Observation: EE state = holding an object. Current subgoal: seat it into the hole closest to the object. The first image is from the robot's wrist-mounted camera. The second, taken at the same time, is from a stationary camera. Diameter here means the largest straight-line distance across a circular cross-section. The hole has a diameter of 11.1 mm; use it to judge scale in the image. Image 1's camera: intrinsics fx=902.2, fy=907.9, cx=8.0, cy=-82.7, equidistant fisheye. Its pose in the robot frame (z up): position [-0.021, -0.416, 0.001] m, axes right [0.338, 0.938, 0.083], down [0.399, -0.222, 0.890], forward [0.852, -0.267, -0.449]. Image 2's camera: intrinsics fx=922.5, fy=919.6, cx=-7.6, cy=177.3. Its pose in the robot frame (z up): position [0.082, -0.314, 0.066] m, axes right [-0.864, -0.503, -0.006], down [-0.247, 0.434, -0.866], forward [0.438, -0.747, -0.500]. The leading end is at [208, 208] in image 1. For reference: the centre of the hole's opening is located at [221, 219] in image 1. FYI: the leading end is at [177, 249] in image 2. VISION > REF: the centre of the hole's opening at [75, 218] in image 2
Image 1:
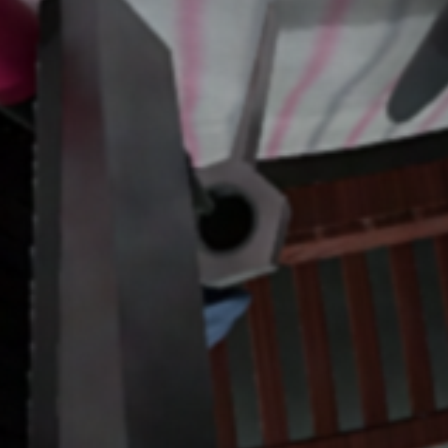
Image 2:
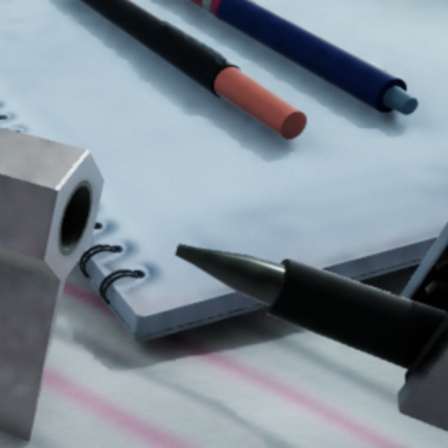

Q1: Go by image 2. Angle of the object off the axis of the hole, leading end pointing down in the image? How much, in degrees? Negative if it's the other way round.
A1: -4

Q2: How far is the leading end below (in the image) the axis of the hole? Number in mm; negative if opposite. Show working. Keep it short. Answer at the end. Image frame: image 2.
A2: Leading end at [177, 249], hole at [75, 218]
Gap along the axis ≈ 17.6 mm
Pushed straight in, it lands at [75, 219]
Its miss has a component of 1.3 px down in the image
Scale that way ≈ 6.03 px/mm
Offset = 1.3 / 6.03 = 0.2 mm
Answer: 0.2

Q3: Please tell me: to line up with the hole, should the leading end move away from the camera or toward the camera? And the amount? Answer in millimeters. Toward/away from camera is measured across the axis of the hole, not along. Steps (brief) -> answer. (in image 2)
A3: Leading end at [177, 249], hole at [75, 218]
Gap along the axis ≈ 17.6 mm
Pushed straight in, it lands at [75, 219]
Its miss has a component of 0.3 px away from the camera
Scale that way ≈ 2.11 px/mm
Offset = 0.3 / 2.11 = 0.1 mm
Answer: 0.1 mm toward

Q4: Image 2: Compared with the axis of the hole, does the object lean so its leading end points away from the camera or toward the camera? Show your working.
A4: If it were straight, the object would be seen about 76° from end-on
It's seen about 95° from end-on
Its back end leans 95 - 76 = 19° away from the camera, so its leading end points toward the camera
Answer: toward
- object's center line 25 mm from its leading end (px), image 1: [134, 151]
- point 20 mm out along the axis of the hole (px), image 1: [206, 208]
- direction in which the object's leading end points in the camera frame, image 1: [0.56, 0.54, 0.63]
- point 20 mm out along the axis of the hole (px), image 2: [191, 252]
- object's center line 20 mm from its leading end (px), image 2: [300, 294]
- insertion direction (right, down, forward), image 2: [-0.86, -0.25, 0.44]
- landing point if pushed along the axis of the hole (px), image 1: [221, 218]
